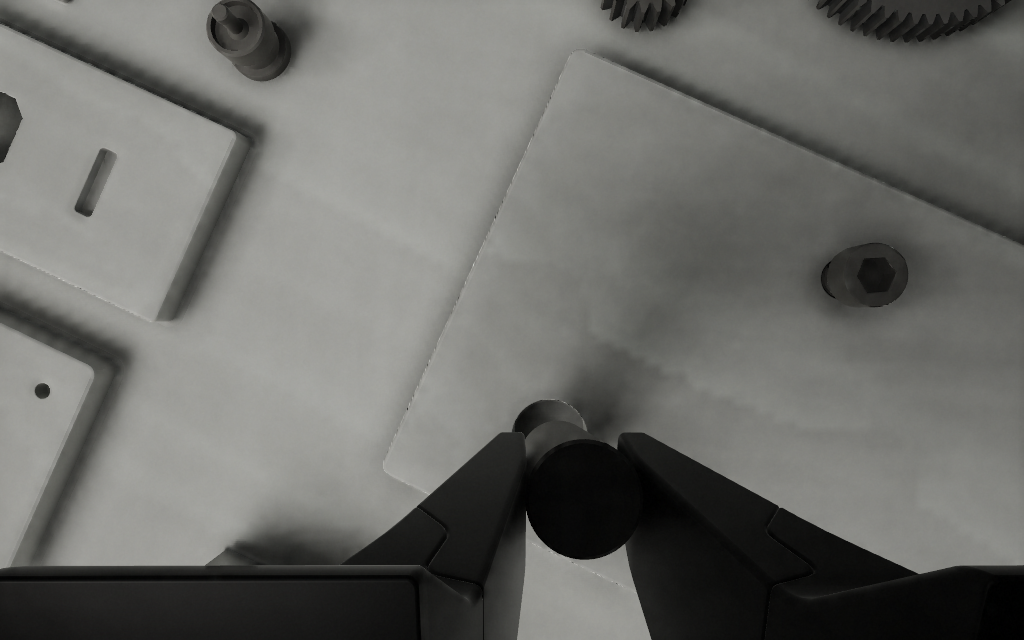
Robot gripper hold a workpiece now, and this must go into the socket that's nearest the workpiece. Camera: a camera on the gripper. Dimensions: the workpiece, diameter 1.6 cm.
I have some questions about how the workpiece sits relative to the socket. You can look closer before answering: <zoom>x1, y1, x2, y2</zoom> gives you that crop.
<zoom>420, 350, 670, 600</zoom>
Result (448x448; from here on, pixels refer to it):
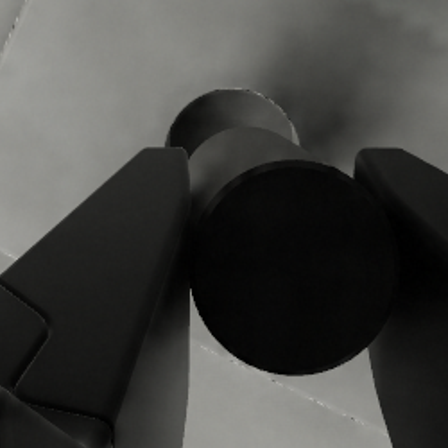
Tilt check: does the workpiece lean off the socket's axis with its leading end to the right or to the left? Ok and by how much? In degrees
2.7° left
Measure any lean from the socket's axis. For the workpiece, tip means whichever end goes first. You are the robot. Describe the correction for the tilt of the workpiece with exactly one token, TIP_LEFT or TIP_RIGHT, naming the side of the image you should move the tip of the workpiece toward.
TIP_RIGHT
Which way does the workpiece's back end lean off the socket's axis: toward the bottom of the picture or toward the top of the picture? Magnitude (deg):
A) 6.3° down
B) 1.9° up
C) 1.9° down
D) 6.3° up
D
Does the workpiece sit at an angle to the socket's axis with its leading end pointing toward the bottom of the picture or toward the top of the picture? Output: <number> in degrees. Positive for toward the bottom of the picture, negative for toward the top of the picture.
6.3
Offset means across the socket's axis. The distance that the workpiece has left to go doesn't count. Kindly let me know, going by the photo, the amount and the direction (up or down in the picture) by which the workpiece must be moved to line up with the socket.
Up, 2.7 mm
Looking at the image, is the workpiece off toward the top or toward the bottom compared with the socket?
It's off toward the bottom of the image.
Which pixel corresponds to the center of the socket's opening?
(232, 156)
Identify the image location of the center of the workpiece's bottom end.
(247, 195)
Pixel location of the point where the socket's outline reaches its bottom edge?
(232, 223)
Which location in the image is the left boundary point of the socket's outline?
(164, 155)
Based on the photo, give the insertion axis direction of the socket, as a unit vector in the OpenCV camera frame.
[0.04, -0.01, 1.00]
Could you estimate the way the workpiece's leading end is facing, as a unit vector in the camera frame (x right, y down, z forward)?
[0.00, 0.10, 1.00]
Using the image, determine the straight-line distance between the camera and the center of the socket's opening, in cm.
15.0 cm
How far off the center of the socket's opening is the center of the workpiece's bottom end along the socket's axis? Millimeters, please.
Unclear when looking along the axis: about 4 to 20 mm. A look from the side would settle it.
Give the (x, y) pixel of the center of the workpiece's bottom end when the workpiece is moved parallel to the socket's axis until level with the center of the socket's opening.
(245, 177)
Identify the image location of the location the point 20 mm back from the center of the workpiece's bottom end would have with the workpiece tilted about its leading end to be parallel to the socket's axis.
(252, 239)
